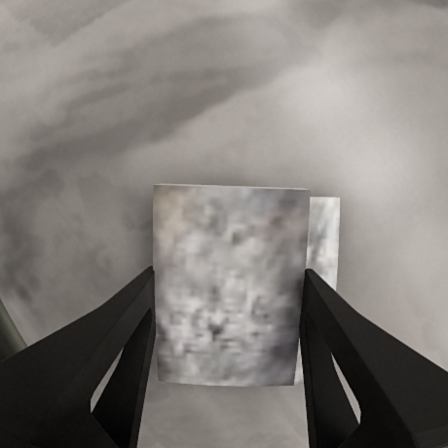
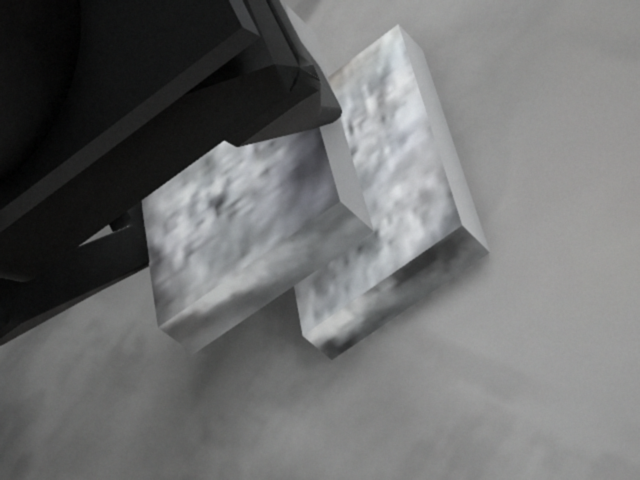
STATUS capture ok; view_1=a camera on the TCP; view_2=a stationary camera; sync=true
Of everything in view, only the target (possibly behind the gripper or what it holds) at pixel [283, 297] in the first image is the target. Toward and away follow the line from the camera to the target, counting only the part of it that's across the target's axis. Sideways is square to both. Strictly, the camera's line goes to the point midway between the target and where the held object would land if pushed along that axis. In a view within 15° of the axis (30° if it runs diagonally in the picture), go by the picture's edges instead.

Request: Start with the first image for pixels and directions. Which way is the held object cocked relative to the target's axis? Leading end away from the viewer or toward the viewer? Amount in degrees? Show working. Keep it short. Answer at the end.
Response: If it were straight, the held object would be seen about 14° from end-on
It's seen about 19° from end-on
Its rear end leans 19 - 14 = 5° away from the viewer, so its leading end points toward the viewer
=> 5° toward

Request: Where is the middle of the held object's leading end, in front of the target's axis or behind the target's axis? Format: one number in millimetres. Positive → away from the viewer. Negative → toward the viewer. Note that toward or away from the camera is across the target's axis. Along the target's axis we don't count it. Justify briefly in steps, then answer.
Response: The first image: leading end at x=228, y=285, target at x=283, y=297
The second image: leading end at x=257, y=185, target at x=353, y=169
Let g be the gap along the axis, d the offset away from the first image's camera, and s the offset to the right in the first image
s ≈ -19.4 mm
In the first image it looks -12.5 mm out along the axis: 0.31 g + 0.92 d + 0.22 s = -12.5
In the second image it looks 13.7 mm out along the axis: 0.85 g - 0.53 d - 0.05 s = 13.7
Solving: g = 7.8 mm, d = -11.6 mm
=> -11.6
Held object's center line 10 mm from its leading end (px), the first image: x=228, y=295
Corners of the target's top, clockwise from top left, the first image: x=231, y=194, x=340, y=196, x=327, y=382, x=227, y=385
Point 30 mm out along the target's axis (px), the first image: x=296, y=324
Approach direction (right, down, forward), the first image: [0.00, 0.06, 1.00]
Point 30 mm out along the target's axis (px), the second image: x=269, y=89
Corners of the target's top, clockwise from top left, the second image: x=264, y=124, x=399, y=22, x=463, y=224, x=301, y=337
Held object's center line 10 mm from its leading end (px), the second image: x=230, y=162
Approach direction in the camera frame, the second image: [0.62, 0.56, 0.55]
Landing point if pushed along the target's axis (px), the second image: x=278, y=204
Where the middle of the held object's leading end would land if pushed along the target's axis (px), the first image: x=229, y=281
